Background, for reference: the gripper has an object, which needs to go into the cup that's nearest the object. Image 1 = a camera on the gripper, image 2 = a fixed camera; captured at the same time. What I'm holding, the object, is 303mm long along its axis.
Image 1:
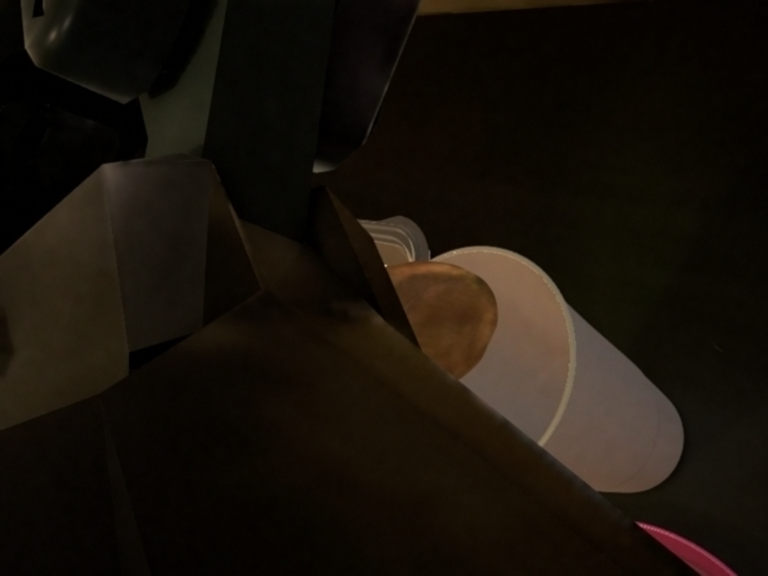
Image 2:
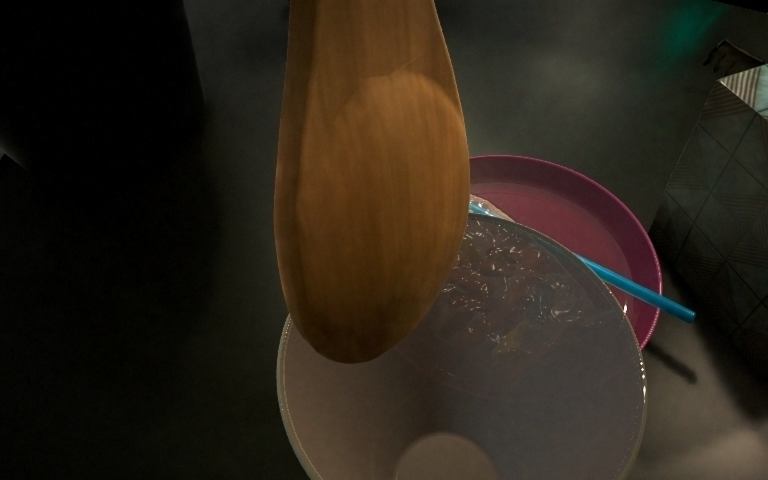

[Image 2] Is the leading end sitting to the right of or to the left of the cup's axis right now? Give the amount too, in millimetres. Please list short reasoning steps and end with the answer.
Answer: Leading end at [387, 341], cup at [453, 350]
Gap along the axis ≈ 8.0 mm
Pushed straight in, it lands at [390, 354]
Its miss has a component of 63.8 px left
Scale that way ≈ 3.68 px/mm
Offset = 63.8 / 3.68 = 17.3 mm
Answer: 17.3 mm left
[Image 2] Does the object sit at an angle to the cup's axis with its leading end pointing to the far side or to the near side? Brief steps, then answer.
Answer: If it were straight, the object would be seen about 26° from end-on
It's seen about 38° from end-on
Its tail end leans 38 - 26 = 12° to the far side, so its leading end points to the near side
Answer: Near side
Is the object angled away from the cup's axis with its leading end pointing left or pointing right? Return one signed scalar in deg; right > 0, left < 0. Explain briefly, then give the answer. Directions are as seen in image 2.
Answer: Leading end at [387, 341]
50 mm back along its center line: [366, 185]
If it were straight, that would be at [367, 223]
The difference has a component of 2.3 px left
At about 5.18 px/mm, that's 2.3 / 5.18 = 0.4 mm
Its tail end leans asin(0.4 / 50) = 0° that way
Answer: 0
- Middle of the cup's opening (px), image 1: [458, 362]
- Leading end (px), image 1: [484, 339]
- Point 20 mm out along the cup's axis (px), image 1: [429, 350]
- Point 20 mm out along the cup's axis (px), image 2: [455, 315]
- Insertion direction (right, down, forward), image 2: [0.08, 0.59, 0.80]
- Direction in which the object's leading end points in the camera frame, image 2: [0.09, 0.75, 0.66]
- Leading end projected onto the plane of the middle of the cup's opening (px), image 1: [495, 344]
